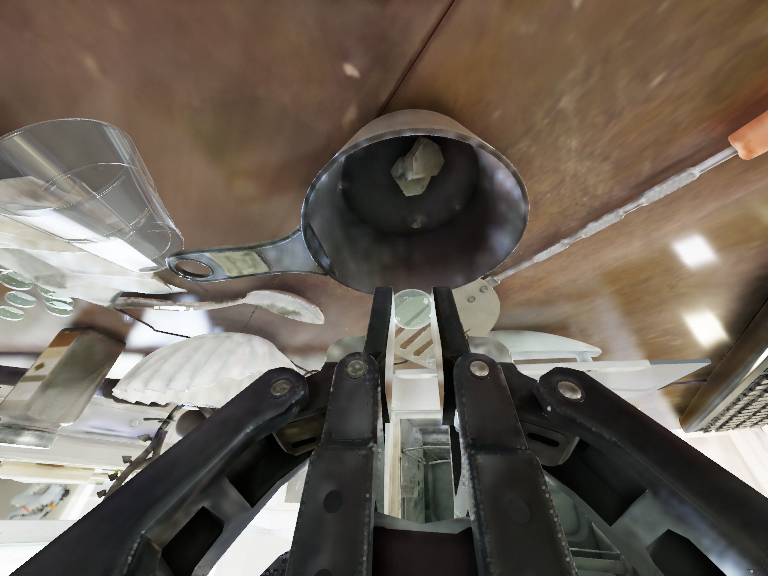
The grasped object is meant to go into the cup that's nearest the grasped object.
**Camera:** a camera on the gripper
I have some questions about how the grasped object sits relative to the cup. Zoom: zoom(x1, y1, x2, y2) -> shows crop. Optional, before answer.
zoom(180, 30, 570, 420)
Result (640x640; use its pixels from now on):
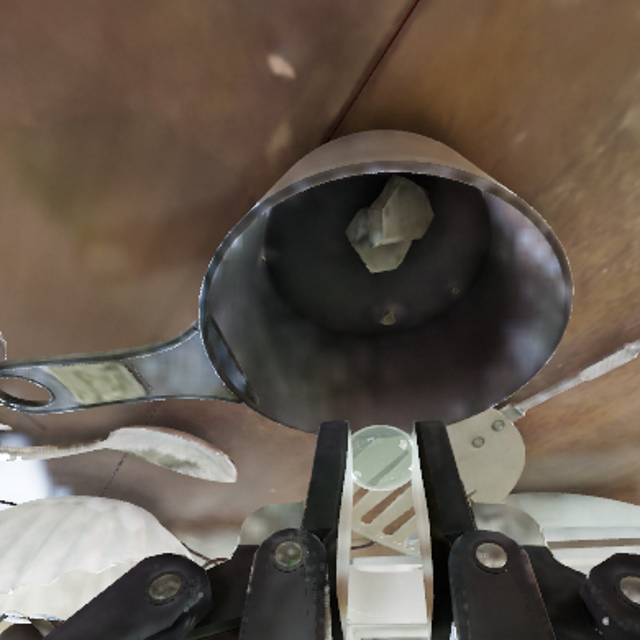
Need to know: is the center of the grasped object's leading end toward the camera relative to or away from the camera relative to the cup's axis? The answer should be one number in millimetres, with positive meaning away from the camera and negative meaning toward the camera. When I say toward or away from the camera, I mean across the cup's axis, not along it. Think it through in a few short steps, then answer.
Leading end at (380, 449), cup at (379, 345)
Gap along the axis ≈ 20.5 mm
Pushed straight in, it lands at (379, 387)
Its miss has a component of 42.1 px away from the camera
Scale that way ≈ 2.64 px/mm
Offset = 42.1 / 2.64 = 15.9 mm
Final answer: 15.9
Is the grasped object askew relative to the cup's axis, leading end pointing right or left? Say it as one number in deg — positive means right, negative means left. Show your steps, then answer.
Leading end at (380, 449)
10 mm back along its center line: (380, 478)
If it were straight, that would be at (380, 484)
The difference has a component of 0.4 px right
At about 4.27 px/mm, that's 0.4 / 4.27 = 0.1 mm
Its tail end leans asin(0.1 / 10) = 1° that way, so its leading end points left
Final answer: -1
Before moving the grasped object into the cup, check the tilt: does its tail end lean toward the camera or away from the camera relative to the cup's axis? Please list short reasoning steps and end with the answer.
Leading end at (380, 449)
10 mm back along its center line: (380, 478)
If it were straight, that would be at (380, 484)
The difference has a component of 5.4 px toward the camera
At about 2.11 px/mm, that's 5.4 / 2.11 = 2.6 mm
Its tail end leans asin(2.6 / 10) = 15° that way, so its leading end points away from the camera
Final answer: toward
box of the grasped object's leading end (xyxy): [344, 421, 416, 475]
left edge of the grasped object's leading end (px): (344, 449)
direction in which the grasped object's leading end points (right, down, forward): [0.06, -0.62, 0.78]
